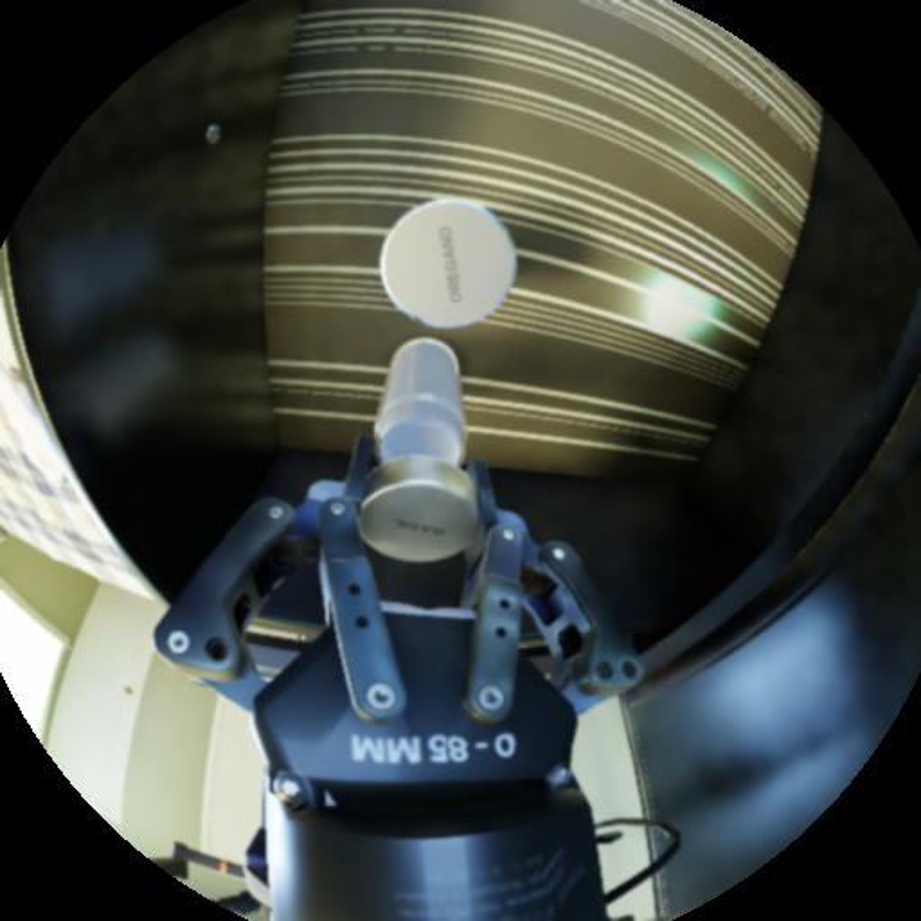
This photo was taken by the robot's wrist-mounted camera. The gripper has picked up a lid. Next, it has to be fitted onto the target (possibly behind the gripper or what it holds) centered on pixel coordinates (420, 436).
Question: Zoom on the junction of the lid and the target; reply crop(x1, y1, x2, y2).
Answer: crop(300, 330, 520, 550)
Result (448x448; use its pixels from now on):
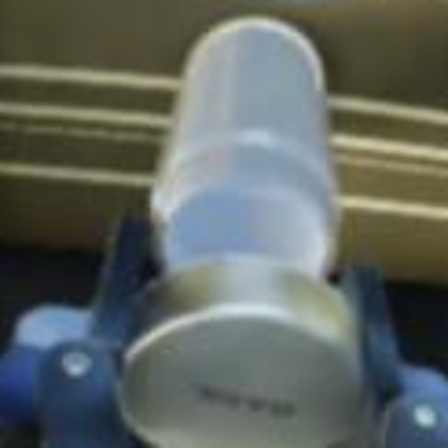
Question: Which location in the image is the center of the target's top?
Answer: [245, 217]
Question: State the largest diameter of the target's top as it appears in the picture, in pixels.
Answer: 187
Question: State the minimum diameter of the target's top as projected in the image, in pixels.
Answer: 149
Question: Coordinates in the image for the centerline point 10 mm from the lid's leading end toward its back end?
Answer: [240, 387]
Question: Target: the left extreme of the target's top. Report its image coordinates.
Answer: [152, 213]
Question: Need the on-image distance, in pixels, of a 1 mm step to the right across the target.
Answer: 4.5
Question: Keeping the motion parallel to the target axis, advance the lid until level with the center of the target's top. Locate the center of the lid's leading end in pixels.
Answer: [246, 228]
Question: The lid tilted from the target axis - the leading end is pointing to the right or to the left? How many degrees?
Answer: 1° left
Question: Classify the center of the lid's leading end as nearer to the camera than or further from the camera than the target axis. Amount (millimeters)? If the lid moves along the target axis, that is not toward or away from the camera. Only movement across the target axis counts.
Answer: 3.1 mm further
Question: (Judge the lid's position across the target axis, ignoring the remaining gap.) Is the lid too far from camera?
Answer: Yes
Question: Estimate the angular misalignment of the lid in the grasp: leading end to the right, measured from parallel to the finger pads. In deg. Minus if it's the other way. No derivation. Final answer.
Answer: 1
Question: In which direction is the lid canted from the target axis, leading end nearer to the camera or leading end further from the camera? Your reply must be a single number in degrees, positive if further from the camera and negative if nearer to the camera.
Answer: 1
